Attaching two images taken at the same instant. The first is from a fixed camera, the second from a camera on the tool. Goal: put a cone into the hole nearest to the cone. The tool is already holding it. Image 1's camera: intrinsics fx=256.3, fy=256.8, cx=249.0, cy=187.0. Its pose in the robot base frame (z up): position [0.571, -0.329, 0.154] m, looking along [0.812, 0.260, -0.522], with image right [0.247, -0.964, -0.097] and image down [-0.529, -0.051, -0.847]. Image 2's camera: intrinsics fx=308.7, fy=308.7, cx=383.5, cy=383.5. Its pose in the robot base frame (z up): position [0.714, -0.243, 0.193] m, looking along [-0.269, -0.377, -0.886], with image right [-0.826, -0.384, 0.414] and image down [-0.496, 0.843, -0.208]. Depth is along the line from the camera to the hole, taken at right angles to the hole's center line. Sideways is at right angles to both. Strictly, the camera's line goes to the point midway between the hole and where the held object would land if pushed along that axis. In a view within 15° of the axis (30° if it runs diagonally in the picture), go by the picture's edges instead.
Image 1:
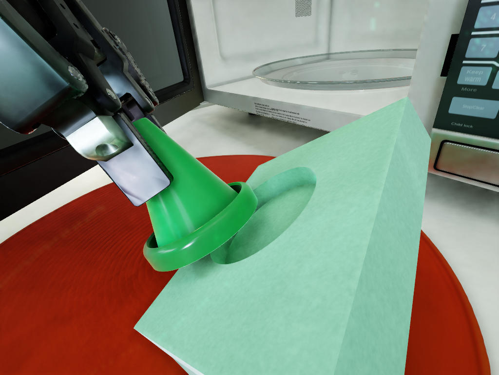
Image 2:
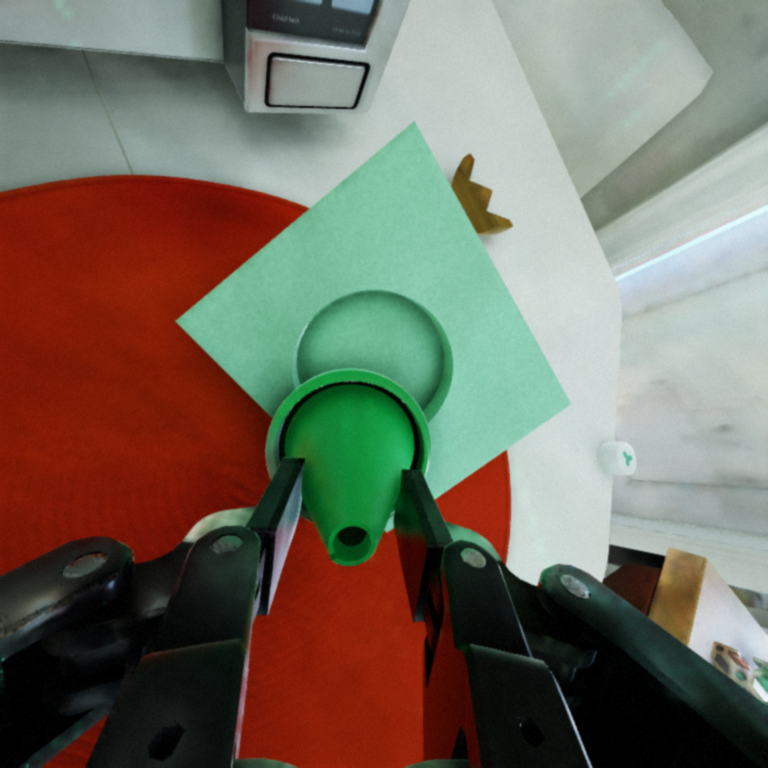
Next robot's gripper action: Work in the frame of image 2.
Swing the cone's back end 10° farther from the camera, pivoting on its leading end. Move the cone 15.8 mm right and 29.0 mm closer to the camera. Then slide it straight in.
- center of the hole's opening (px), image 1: x=259, y=210
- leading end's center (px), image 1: x=206, y=228
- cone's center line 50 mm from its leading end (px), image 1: x=157, y=154
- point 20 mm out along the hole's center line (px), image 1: x=236, y=184
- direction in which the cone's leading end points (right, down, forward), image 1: [0.48, 0.84, 0.26]
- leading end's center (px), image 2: x=350, y=445
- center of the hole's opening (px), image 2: x=375, y=373
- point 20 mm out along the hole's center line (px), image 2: x=380, y=388
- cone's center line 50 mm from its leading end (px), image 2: x=351, y=502
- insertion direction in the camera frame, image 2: [-0.12, -0.31, 0.94]
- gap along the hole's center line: 9.0 mm
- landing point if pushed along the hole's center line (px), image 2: x=350, y=436
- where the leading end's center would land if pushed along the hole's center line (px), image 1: x=216, y=238
